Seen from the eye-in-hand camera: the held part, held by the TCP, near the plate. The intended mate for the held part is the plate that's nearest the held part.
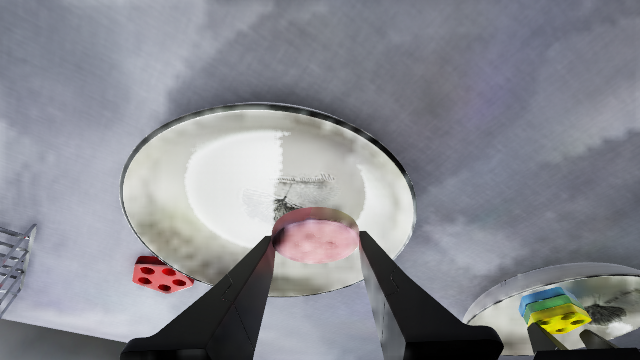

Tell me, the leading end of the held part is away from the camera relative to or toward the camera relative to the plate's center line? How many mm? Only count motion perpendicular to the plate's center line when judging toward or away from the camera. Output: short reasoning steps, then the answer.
Leading end at (315, 231), plate at (273, 230)
Gap along the axis ≈ 21.1 mm
Pushed straight in, it lands at (315, 202)
Its miss has a component of 30.4 px toward the camera
Scale that way ≈ 1.08 px/mm
Offset = 30.4 / 1.08 = 28.1 mm
So: Toward, 28.1 mm

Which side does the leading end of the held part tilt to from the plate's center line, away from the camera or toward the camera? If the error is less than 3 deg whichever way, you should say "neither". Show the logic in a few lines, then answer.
If it were straight, the held part would be seen about 52° from end-on
It's seen about 58° from end-on
Its rear end leans 58 - 52 = 6° away from the camera, so its leading end points toward the camera
So: Toward
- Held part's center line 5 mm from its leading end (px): (315, 239)
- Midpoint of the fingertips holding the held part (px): (318, 237)
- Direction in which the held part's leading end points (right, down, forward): [-0.01, -0.75, 0.66]
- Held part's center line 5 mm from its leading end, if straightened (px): (315, 239)
